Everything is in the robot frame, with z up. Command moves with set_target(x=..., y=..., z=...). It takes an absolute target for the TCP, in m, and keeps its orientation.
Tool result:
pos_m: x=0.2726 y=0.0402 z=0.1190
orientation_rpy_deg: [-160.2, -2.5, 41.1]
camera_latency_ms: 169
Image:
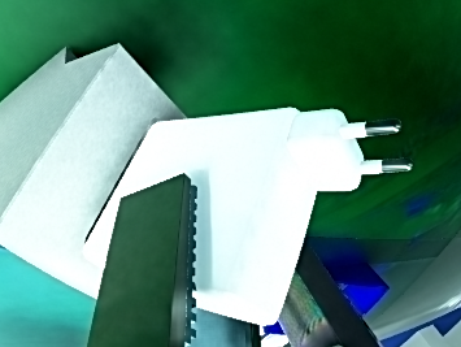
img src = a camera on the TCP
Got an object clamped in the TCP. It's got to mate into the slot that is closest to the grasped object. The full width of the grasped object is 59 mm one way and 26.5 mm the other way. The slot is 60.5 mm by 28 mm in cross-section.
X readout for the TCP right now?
0.2726 m
